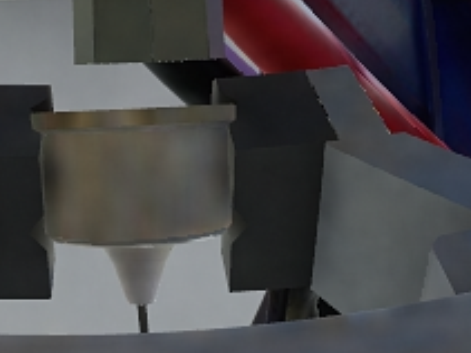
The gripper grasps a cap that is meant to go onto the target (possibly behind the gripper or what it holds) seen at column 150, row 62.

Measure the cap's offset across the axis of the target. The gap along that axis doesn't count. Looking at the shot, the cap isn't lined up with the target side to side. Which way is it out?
Left
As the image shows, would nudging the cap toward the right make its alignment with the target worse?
No
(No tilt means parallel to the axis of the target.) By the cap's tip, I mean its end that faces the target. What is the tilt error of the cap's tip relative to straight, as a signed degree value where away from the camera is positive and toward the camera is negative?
+4°
